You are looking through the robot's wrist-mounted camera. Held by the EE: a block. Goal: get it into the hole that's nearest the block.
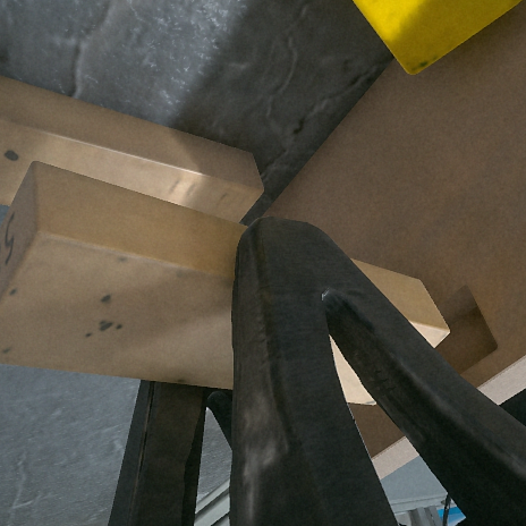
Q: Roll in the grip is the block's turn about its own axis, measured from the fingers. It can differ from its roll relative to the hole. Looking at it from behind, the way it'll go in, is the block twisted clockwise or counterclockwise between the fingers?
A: counterclockwise

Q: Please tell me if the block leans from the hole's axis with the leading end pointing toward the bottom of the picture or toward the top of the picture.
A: Down

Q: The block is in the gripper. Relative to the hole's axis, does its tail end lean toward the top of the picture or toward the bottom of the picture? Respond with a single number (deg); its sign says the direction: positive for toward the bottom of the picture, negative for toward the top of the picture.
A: -5

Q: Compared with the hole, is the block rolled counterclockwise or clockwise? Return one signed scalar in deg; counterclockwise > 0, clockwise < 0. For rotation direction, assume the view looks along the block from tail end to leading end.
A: 9

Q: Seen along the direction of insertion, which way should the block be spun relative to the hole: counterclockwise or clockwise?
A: It should be spun clockwise.
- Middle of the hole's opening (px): (440, 345)
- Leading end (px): (398, 342)
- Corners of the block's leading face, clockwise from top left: (421, 278), (452, 332), (375, 407), (351, 352)
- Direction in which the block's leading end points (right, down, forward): [0.73, 0.22, 0.64]
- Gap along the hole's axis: 13.7 mm
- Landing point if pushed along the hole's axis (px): (441, 346)
